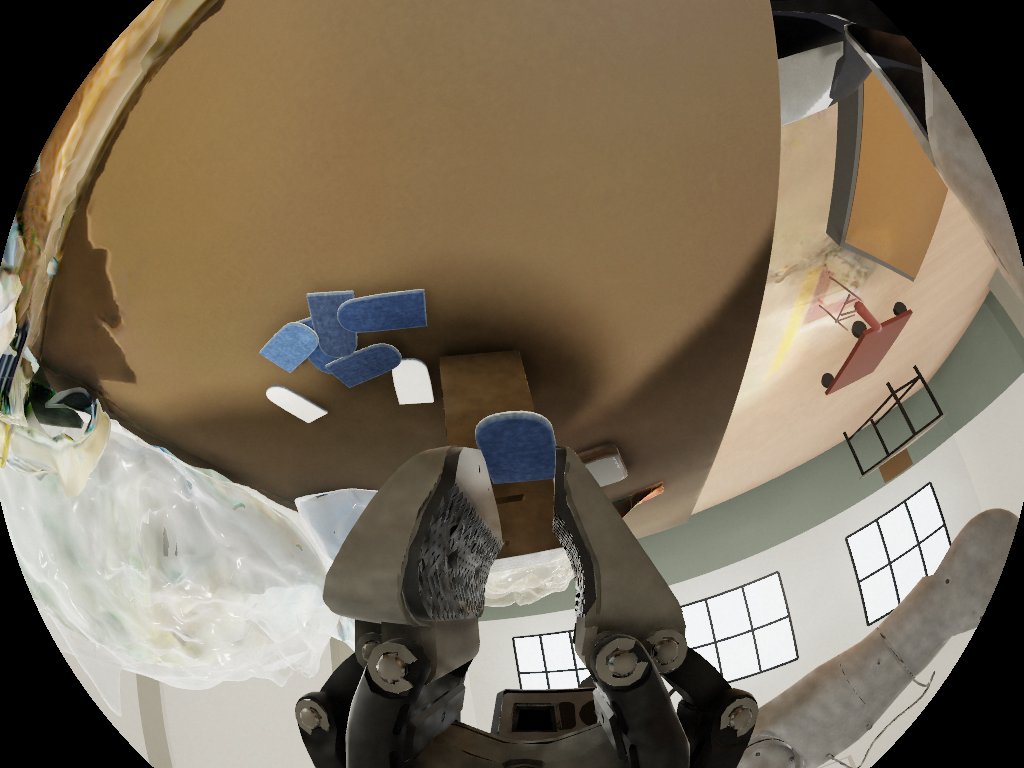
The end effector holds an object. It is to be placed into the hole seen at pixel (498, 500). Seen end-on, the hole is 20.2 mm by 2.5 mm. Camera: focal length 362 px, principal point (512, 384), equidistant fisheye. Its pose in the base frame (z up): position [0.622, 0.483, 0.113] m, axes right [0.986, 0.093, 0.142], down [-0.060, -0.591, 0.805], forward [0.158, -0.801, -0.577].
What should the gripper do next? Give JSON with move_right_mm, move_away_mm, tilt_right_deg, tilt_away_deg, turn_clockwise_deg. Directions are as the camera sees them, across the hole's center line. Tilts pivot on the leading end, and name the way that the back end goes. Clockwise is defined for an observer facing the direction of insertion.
{"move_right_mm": -6.8, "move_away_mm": 0.9, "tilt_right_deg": 12, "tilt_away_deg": 3, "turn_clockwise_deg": -9}
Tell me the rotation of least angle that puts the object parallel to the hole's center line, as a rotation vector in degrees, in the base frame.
[2, 0, -13]
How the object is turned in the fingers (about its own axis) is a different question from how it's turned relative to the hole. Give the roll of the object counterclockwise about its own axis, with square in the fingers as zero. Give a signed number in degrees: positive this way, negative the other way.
2
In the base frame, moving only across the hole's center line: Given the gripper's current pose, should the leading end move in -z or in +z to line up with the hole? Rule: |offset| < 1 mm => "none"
-z
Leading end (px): (525, 478)
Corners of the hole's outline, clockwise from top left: (471, 501), (524, 493), (525, 499), (471, 507)
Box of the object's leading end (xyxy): [493, 472, 558, 484]
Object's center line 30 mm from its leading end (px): (513, 430)
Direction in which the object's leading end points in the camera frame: [0.13, 0.59, 0.80]
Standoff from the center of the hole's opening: 29.7 mm
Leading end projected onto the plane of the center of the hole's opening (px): (515, 507)
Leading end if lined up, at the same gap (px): (504, 470)
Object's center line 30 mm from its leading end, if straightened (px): (542, 429)
